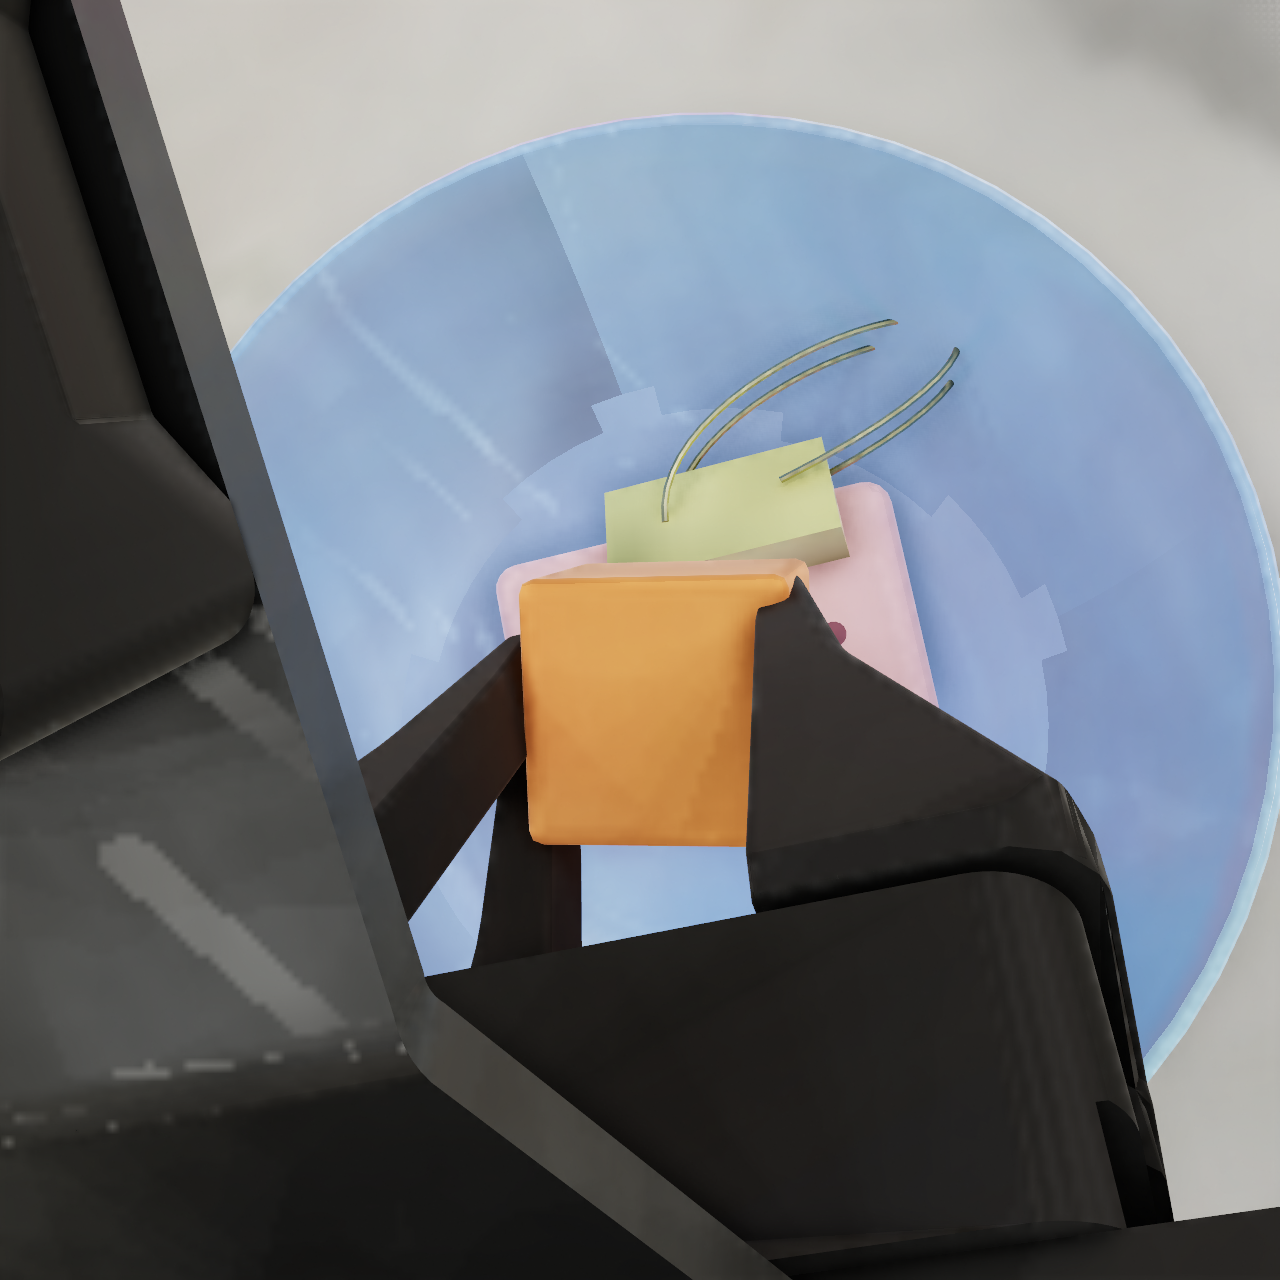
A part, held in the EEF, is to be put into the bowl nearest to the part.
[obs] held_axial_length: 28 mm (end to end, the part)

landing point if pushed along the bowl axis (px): (702, 685)
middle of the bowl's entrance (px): (657, 663)
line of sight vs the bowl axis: 13°
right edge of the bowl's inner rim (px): (1272, 645)
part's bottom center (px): (695, 676)

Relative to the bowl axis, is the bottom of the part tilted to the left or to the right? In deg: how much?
right, 2°

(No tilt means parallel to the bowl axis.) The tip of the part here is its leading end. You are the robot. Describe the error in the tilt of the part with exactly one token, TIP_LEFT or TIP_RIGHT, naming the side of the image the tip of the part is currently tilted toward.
TIP_RIGHT

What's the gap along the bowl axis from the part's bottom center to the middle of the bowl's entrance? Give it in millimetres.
Can't tell exactly when looking along the axis: about 0 to 14 mm. A side view would help.

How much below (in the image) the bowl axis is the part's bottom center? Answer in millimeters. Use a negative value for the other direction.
3

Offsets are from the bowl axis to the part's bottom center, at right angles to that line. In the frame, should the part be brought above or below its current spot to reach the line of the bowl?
Above
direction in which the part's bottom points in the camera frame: [0.19, -0.11, 0.97]
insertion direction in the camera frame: [0.17, 0.18, 0.97]

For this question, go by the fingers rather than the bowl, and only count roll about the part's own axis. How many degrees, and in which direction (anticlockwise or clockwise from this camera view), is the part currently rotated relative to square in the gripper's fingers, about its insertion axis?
12°, clockwise

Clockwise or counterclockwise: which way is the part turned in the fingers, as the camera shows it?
clockwise

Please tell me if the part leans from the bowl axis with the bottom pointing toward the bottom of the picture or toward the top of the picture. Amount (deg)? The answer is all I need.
up, 17°

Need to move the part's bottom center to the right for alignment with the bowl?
no

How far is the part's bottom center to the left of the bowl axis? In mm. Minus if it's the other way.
-6
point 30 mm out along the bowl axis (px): (611, 616)
